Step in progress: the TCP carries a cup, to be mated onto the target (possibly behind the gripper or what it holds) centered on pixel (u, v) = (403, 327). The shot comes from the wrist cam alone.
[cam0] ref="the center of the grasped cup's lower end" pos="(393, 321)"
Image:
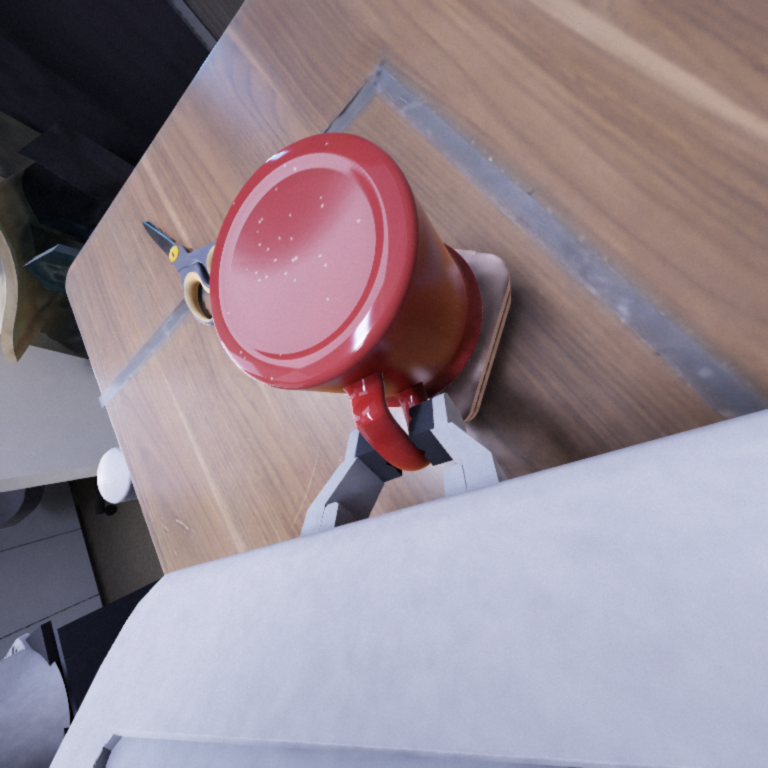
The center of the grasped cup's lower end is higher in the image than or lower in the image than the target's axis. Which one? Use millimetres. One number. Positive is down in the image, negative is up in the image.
0
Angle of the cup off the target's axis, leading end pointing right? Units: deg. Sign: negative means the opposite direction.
+2
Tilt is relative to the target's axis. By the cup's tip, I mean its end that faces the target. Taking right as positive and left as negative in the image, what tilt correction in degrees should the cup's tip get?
-2°
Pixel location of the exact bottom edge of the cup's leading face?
(393, 407)
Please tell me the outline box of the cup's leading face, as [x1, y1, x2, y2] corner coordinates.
[323, 237, 483, 407]
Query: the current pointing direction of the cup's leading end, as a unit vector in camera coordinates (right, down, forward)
[0.43, 0.06, 0.90]
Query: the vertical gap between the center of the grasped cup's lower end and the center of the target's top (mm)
15 mm
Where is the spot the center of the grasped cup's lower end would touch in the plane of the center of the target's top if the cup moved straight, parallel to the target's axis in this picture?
(403, 327)
